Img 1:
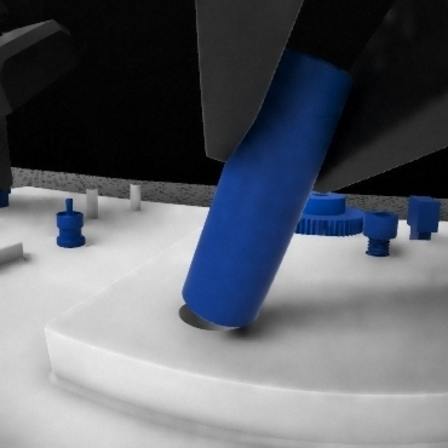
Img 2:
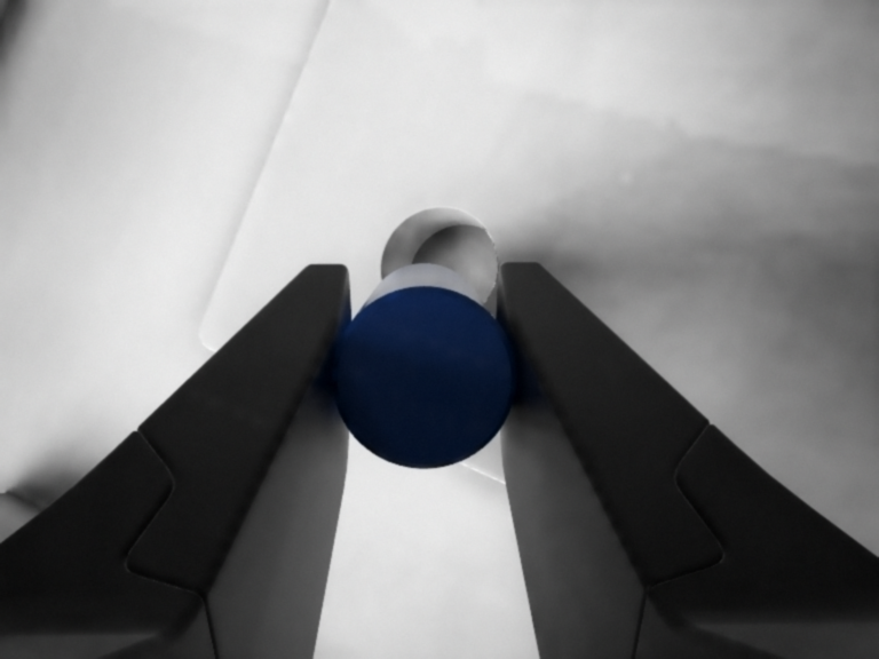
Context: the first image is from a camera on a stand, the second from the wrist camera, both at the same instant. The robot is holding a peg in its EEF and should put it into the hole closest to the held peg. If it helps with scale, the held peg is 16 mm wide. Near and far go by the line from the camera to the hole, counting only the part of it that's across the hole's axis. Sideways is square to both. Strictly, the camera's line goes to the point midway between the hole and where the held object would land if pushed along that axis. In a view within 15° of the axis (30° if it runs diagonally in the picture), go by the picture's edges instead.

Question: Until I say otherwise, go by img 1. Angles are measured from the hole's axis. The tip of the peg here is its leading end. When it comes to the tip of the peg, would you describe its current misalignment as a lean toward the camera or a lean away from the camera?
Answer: Away
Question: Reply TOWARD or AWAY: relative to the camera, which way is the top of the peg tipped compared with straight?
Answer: TOWARD
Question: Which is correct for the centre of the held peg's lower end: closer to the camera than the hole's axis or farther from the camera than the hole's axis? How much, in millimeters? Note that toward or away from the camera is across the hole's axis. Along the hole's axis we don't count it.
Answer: closer, 8.4 mm
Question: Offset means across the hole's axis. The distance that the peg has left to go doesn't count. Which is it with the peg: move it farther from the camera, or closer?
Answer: Move it farther from the camera, 8.4 mm.
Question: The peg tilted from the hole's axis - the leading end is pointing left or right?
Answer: left
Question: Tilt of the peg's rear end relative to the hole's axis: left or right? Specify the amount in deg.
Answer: right, 17°
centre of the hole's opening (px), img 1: [216, 312]
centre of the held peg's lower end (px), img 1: [219, 303]
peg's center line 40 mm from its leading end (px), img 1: [292, 111]
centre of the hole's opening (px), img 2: [438, 266]
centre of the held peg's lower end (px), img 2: [424, 322]
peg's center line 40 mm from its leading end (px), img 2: [424, 364]
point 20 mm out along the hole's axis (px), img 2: [395, 244]
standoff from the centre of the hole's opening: 6.4 mm
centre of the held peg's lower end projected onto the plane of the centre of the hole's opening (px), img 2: [436, 326]
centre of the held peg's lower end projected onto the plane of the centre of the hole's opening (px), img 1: [219, 330]
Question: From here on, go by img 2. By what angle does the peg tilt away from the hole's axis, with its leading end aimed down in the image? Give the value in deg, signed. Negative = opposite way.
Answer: -4
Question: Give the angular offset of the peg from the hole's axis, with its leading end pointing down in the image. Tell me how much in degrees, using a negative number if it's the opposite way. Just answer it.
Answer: -4
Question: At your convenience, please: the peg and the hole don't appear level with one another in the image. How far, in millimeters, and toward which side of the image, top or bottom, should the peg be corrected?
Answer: Toward the top, 7.8 mm
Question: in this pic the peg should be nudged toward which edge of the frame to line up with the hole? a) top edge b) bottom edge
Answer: a
